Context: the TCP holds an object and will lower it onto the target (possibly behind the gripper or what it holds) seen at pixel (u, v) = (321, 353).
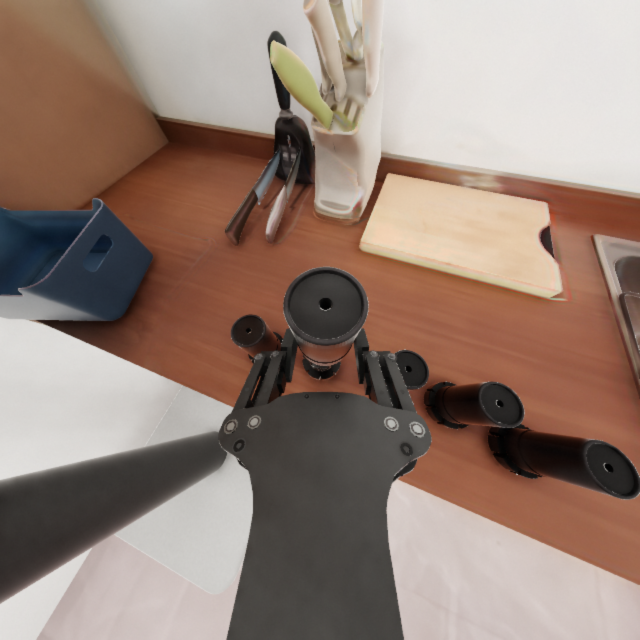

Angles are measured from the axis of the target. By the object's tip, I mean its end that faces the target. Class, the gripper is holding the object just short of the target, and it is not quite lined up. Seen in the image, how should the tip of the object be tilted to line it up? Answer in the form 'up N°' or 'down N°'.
down 5.4°
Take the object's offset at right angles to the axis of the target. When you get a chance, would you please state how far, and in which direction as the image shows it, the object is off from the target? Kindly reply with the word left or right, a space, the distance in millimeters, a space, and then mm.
right 3 mm
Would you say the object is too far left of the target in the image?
No
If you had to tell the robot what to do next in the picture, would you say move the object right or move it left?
I'd say move it left.
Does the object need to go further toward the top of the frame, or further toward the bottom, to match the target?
Further toward the top
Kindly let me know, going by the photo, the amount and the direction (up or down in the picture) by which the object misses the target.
Down, 11 mm
